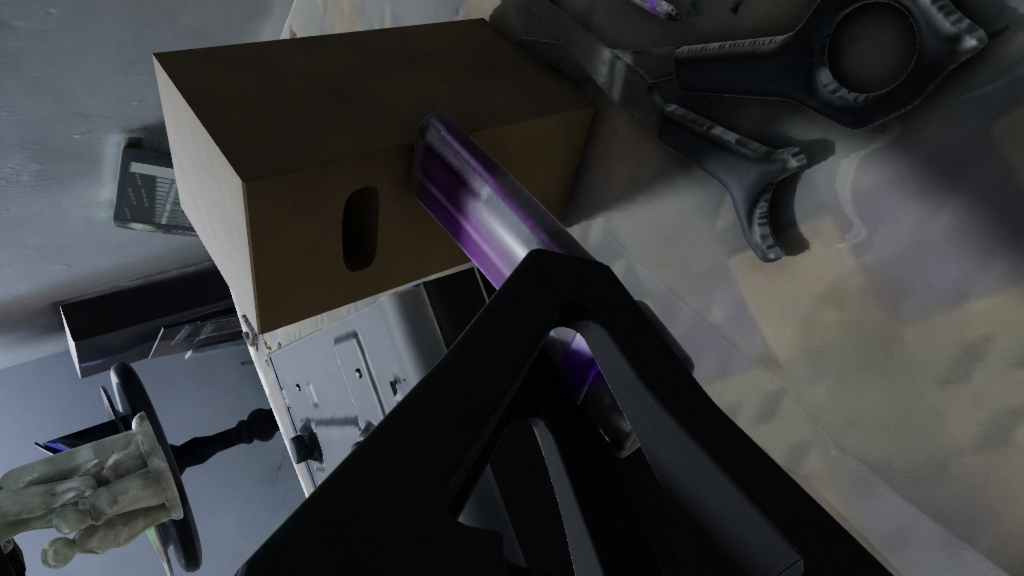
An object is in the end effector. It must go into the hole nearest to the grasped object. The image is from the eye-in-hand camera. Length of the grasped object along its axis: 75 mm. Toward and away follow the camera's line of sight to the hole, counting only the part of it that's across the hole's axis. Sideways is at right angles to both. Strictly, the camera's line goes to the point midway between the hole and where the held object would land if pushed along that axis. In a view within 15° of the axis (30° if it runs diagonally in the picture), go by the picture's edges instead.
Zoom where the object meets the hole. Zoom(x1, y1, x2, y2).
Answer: zoom(280, 0, 670, 390)
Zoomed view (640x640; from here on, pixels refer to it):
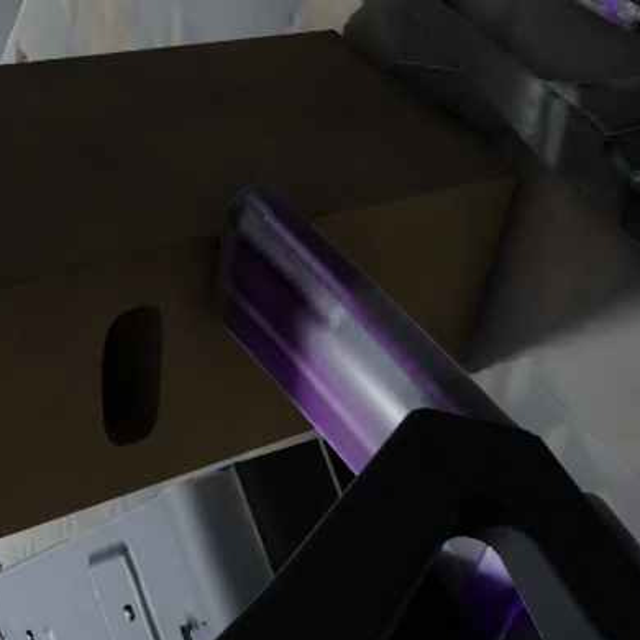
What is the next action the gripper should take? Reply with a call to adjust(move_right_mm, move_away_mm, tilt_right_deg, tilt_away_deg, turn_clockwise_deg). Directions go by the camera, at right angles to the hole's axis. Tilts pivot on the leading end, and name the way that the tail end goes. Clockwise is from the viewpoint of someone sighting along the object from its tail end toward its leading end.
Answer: adjust(-22.3, 6.2, 2, -3, 0)
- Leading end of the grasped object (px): (240, 255)
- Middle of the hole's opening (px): (132, 380)
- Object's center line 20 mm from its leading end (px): (324, 348)
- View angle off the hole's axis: 48.0 deg
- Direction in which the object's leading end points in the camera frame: [-0.59, -0.67, 0.45]
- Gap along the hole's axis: 2 mm
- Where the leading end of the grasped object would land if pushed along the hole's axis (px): (234, 249)
